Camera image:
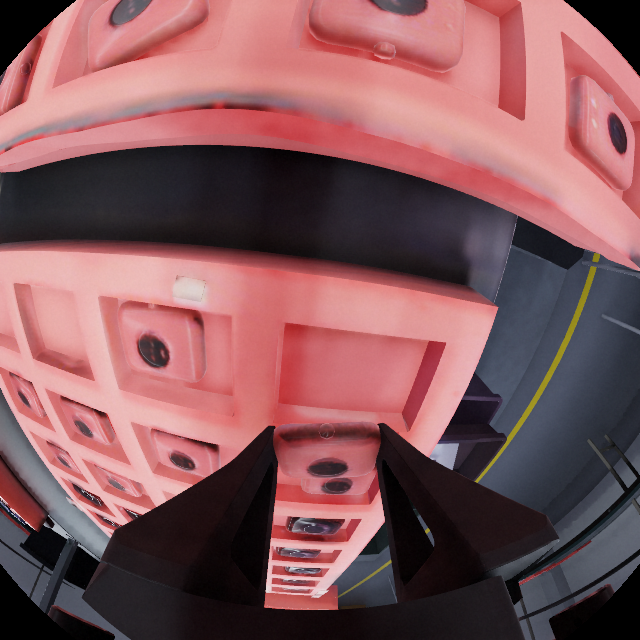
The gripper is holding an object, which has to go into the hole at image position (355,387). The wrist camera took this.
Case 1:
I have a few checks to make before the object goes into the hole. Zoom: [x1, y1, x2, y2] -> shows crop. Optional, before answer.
[200, 230, 590, 620]
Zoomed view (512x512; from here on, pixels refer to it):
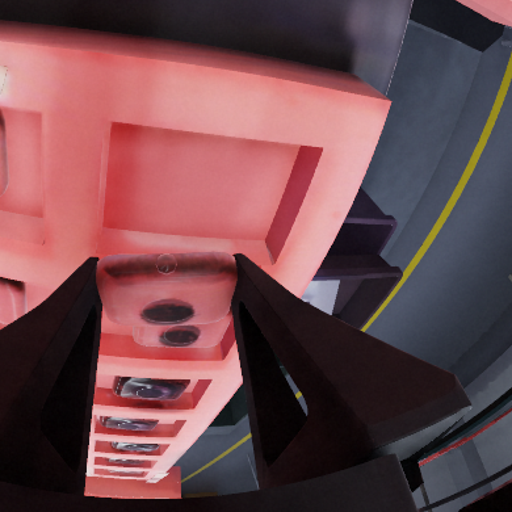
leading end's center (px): (166, 282)
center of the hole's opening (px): (204, 206)
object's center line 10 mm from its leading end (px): (167, 309)
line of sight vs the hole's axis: 39°
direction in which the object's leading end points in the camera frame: [-0.01, -0.54, 0.84]
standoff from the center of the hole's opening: 7.5 mm
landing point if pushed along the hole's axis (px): (165, 265)
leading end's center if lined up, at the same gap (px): (207, 223)
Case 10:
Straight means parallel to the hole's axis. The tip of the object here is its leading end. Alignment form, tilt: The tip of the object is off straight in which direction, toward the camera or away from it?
The tip is off straight by 9° toward the camera.
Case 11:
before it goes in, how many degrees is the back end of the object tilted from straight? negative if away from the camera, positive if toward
-9°
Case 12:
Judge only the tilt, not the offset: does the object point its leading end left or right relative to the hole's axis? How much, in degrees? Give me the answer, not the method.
right, 1°
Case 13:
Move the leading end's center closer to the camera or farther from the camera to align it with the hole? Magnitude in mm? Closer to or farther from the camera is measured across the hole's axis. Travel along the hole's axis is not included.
closer, 23.4 mm
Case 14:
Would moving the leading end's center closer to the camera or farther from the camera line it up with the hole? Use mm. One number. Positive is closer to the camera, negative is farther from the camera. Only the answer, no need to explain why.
23.4
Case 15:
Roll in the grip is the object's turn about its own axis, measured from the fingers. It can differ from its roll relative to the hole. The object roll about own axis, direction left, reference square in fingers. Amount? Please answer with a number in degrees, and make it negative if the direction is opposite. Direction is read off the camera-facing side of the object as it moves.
1
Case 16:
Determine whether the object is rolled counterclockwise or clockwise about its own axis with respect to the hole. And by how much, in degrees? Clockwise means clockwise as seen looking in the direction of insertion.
counterclockwise, 10°
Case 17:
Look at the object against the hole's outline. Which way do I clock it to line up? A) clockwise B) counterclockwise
A
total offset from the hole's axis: 27.1 mm
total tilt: 9°
